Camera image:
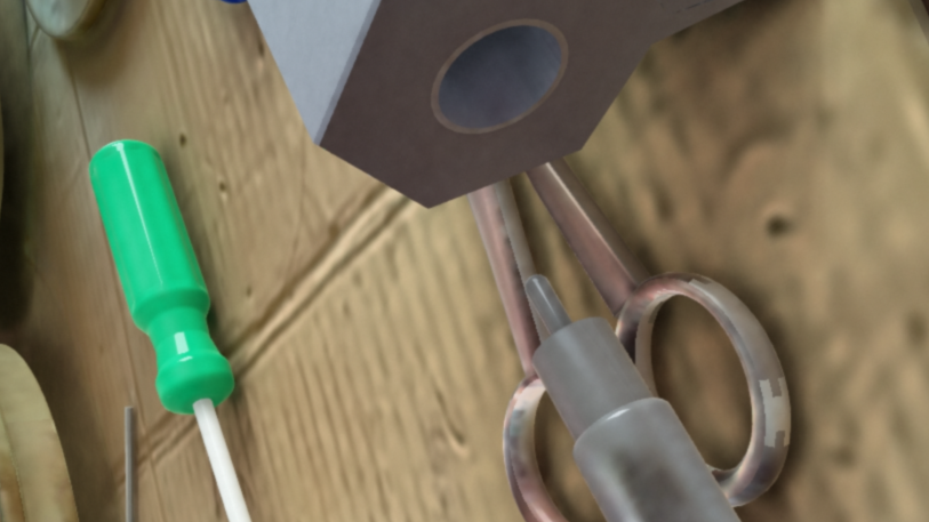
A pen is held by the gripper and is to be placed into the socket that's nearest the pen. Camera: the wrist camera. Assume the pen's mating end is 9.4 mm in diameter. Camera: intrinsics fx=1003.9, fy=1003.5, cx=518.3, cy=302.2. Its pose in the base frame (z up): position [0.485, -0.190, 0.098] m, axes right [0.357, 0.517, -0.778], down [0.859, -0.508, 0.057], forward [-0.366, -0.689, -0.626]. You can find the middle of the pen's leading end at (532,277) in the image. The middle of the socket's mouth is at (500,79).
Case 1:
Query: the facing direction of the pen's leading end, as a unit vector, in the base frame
[-0.99, -0.14, 0.01]

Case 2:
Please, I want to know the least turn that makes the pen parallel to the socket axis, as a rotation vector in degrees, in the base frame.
[0, -1, 0]

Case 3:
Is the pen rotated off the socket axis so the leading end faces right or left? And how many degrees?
left, 1 degree

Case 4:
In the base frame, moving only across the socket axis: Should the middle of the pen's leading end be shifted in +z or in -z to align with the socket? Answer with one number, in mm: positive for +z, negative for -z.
-2.1

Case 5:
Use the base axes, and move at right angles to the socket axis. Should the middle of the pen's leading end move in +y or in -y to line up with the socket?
+y

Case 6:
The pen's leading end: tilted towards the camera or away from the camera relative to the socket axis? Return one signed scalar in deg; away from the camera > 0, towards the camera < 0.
0

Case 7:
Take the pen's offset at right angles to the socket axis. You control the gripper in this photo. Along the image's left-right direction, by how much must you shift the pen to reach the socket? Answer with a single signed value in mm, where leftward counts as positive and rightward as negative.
-6.8 mm

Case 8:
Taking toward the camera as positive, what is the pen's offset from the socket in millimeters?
-3.2 mm

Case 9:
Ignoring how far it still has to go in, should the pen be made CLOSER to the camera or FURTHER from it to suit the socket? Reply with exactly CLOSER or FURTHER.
CLOSER

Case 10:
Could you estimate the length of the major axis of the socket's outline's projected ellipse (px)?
135 px

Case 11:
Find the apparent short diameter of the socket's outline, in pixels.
85 px

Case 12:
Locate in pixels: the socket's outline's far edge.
(519,115)

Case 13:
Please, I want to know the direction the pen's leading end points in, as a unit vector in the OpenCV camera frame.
[-0.43, -0.78, 0.45]

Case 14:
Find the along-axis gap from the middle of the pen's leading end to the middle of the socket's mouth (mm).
18.9 mm

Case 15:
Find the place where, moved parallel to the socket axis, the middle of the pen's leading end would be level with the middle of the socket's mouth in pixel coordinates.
(451,131)

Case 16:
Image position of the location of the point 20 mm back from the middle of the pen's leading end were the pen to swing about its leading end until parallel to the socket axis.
(634,463)
